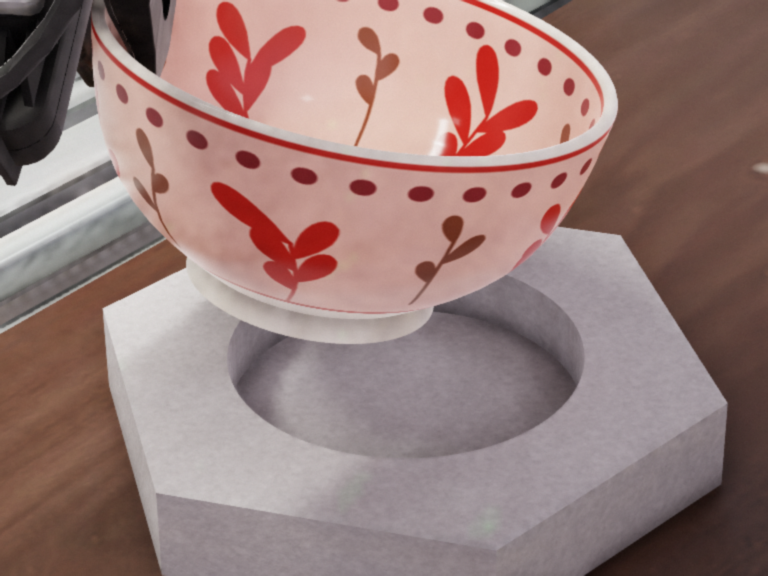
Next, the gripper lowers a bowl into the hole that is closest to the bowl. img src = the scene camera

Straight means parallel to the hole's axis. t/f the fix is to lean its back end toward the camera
true
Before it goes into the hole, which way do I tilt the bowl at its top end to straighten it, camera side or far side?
Camera side
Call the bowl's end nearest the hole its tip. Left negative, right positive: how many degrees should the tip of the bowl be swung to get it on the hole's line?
12°
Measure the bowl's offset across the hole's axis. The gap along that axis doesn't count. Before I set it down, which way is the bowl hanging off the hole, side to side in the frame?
Left
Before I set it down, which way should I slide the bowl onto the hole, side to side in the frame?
Right
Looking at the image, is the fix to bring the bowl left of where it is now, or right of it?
The fix is to bring it right.
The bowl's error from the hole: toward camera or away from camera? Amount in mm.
Away from camera, 6.1 mm.
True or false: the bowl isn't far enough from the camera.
False
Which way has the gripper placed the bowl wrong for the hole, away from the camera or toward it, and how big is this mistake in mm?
Away from the camera, 6.1 mm.
